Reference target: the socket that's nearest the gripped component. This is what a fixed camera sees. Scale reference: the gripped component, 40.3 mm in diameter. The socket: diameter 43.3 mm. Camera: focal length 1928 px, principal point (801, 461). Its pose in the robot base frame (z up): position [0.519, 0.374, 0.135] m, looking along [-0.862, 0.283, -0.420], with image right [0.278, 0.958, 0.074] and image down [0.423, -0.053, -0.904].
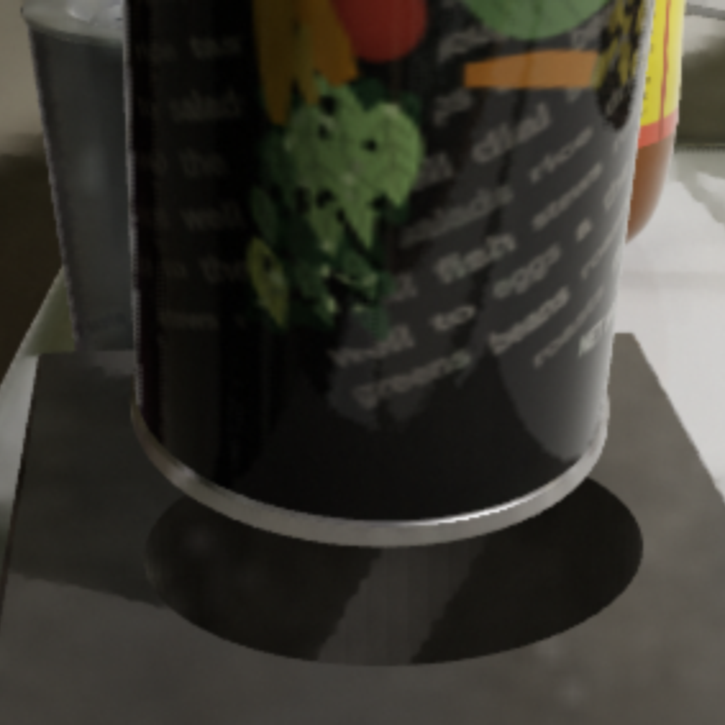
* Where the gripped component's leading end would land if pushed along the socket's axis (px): (377, 531)
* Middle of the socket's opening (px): (399, 539)

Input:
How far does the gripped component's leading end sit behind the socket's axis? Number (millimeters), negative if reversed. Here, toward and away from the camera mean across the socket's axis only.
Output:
+1.7
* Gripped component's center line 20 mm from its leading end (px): (384, 204)

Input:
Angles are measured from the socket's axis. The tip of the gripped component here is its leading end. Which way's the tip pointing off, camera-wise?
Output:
Away from the camera.
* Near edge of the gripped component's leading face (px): (374, 550)

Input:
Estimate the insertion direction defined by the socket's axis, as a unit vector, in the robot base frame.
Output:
[0.00, 0.00, -1.00]

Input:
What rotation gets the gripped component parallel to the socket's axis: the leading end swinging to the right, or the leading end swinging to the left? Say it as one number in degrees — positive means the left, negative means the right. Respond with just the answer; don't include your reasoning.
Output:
-3

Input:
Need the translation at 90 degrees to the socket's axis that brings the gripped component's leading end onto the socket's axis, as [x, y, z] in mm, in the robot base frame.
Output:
[1.8, 1.8, 0.0]

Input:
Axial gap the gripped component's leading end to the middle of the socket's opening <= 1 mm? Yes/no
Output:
No

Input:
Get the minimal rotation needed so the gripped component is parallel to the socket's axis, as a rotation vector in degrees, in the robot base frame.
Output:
[2, -10, 0]

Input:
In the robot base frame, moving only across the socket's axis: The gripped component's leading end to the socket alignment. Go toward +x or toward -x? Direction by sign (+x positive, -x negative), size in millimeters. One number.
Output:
+1.8
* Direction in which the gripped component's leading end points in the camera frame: [-0.16, 0.82, 0.55]
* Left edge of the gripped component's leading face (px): (131, 400)
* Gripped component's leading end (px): (375, 409)

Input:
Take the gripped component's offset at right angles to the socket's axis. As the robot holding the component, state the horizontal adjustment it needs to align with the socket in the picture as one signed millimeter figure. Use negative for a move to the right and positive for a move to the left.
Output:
-1.9 mm

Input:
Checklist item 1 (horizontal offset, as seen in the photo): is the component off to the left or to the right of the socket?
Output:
Left
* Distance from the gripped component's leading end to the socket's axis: 2.5 mm
